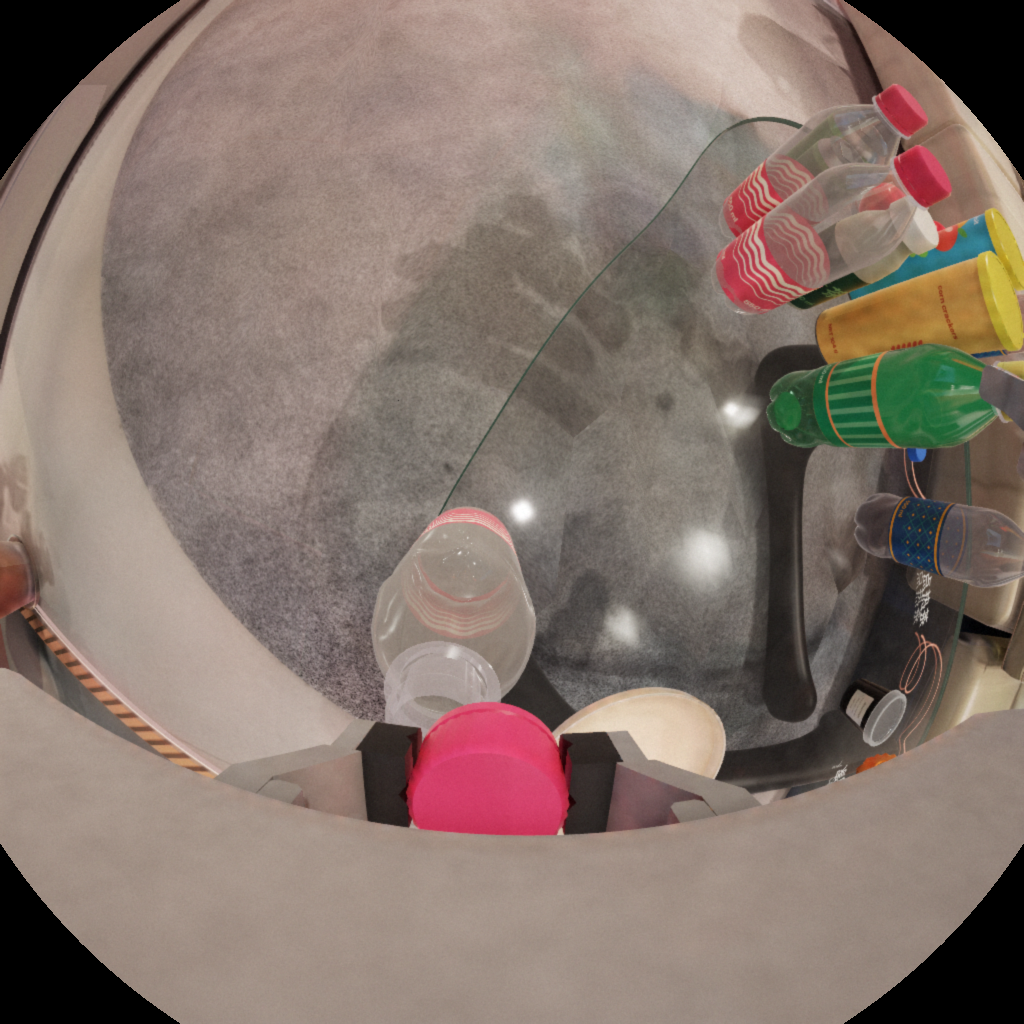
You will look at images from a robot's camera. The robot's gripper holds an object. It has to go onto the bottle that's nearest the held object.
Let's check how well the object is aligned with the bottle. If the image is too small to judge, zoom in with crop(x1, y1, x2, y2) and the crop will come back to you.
crop(320, 580, 690, 950)
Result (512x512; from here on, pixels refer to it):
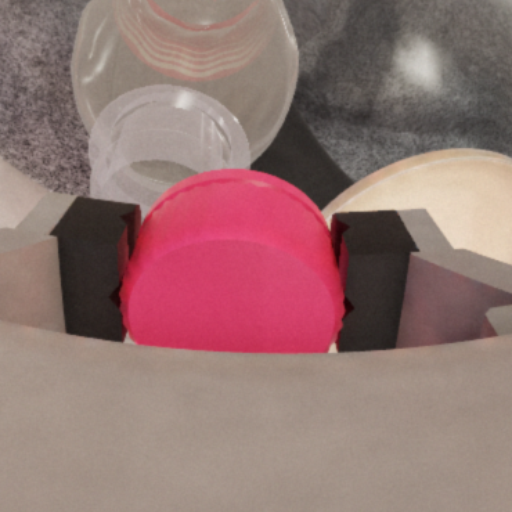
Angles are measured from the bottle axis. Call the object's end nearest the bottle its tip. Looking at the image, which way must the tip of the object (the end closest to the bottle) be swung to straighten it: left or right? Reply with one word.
left
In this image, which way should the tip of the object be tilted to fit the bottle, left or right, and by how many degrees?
Left, 4 degrees
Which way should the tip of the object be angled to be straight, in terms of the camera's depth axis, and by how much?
Toward the camera, 11°
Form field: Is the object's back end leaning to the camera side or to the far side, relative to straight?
The back end leans 11° to the camera side.
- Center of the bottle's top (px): [160, 209]
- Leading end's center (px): [235, 254]
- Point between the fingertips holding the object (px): [235, 244]
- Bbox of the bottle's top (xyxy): [88, 150, 232, 261]
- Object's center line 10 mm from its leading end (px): [233, 286]
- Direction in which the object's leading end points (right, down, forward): [-0.02, 0.07, 1.00]
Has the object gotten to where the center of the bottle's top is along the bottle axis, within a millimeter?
No
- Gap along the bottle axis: 11 mm
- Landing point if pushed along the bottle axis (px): [233, 214]
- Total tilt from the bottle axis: 11 degrees
